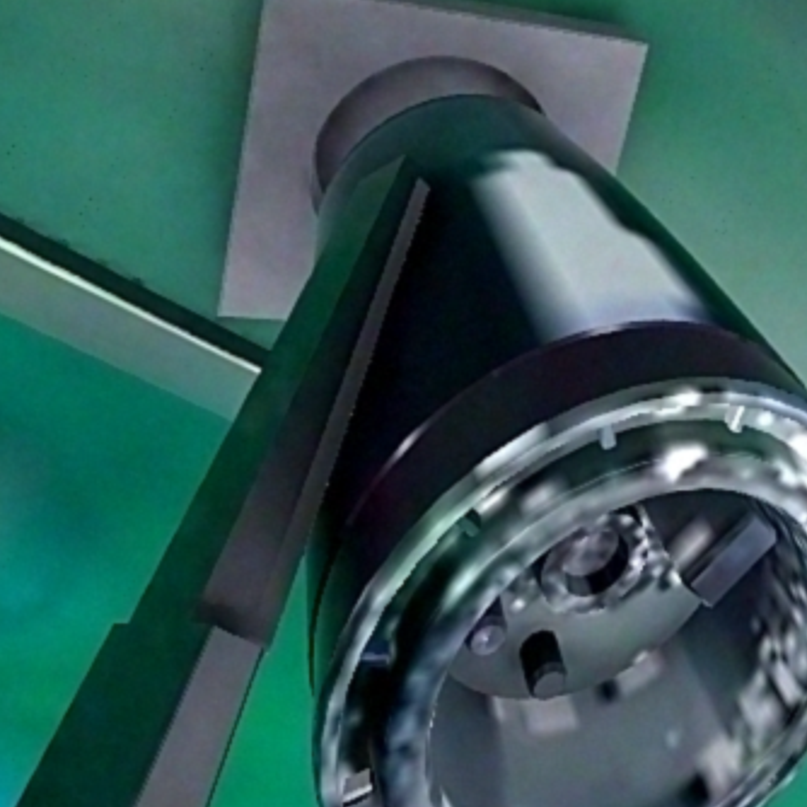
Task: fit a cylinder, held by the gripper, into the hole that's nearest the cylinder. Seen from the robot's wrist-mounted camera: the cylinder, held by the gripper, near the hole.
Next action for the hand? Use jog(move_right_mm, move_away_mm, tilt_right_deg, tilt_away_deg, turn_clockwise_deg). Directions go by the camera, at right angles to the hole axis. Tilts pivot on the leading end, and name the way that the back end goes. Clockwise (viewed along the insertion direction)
jog(-3.6, -2.2, -6, 2, 0)
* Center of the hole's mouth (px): x=437, y=175
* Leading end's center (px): x=460, y=227
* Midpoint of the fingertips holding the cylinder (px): x=544, y=306
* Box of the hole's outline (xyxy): [309, 56, 557, 285]
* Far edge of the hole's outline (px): x=456, y=282
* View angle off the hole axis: 28 degrees
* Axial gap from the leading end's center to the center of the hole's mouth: 24.3 mm
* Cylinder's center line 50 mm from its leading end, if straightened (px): x=493, y=395
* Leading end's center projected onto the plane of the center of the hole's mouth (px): x=451, y=179
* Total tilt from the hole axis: 6 degrees
